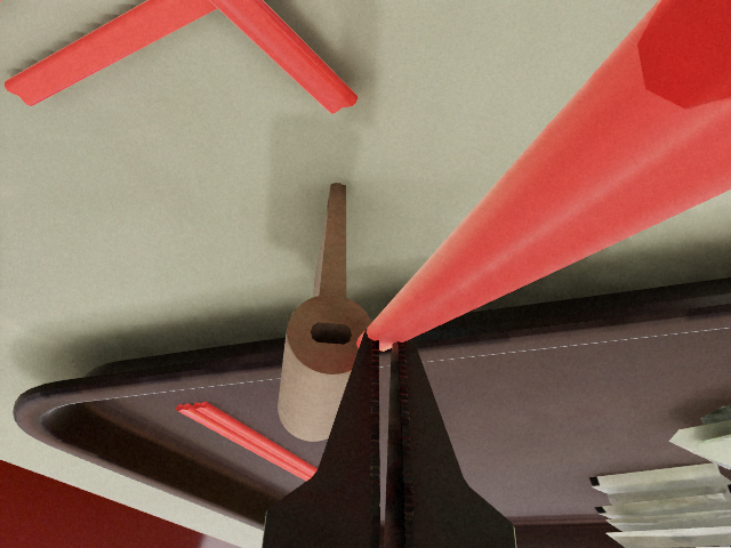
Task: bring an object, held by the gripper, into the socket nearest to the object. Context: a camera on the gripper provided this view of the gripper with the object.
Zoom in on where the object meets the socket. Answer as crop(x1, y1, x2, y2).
crop(250, 230, 470, 450)
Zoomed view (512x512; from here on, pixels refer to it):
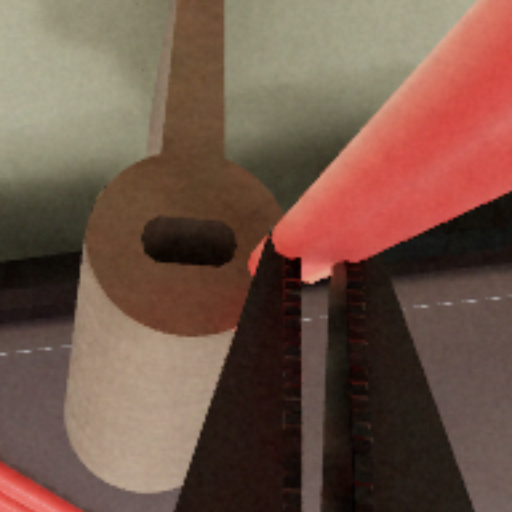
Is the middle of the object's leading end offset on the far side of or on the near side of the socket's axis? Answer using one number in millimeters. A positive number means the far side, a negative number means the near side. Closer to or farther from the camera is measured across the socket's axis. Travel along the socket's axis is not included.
-0.2
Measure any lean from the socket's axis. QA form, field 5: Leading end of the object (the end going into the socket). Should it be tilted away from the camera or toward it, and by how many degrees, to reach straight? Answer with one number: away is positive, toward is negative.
-21°
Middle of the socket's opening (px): [189, 241]
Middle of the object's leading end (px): [287, 265]
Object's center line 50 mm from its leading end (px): [353, 218]
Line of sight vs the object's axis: 5°
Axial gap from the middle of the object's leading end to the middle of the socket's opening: 1.5 mm
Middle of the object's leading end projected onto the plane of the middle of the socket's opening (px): [284, 272]
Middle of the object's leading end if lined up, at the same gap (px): [191, 233]
